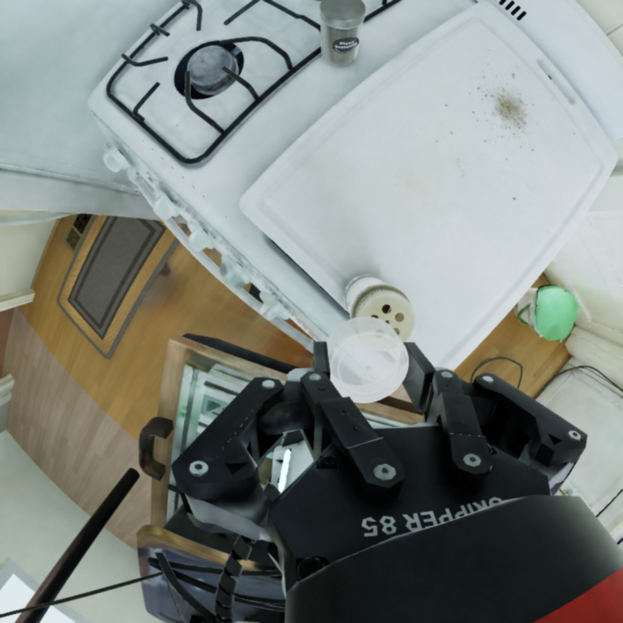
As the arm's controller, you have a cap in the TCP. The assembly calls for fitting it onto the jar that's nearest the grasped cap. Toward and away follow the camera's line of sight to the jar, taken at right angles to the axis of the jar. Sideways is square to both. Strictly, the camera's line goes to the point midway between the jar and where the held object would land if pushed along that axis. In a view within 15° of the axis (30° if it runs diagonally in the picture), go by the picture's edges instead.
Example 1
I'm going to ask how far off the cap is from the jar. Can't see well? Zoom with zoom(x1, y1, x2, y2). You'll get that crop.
zoom(290, 250, 470, 430)
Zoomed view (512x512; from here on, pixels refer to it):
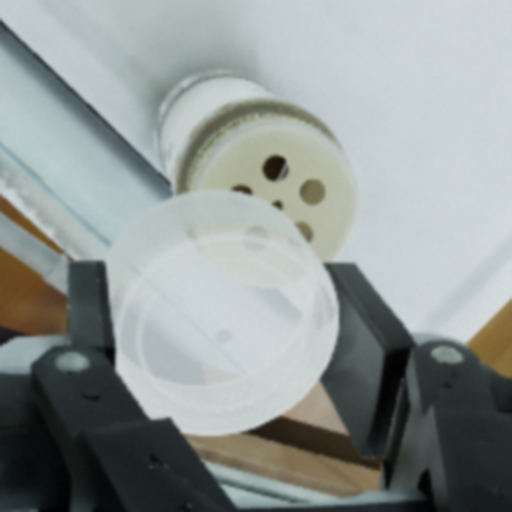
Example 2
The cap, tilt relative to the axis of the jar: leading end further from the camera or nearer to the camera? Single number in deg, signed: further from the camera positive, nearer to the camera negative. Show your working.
If it were straight, the cap would be seen about 21° from end-on
It's seen about 28° from end-on
Its rear end leans 28 - 21 = 7° further from the camera, so its leading end points nearer to the camera
=> -7
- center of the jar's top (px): [277, 207]
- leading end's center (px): [207, 294]
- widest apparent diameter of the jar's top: 173 px
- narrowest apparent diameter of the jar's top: 162 px
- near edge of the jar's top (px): [236, 132]
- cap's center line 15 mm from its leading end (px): [221, 330]
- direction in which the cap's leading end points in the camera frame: [-0.01, -0.31, 0.95]
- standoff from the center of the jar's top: 28.1 mm
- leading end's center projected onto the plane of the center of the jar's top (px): [192, 252]
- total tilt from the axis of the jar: 6°
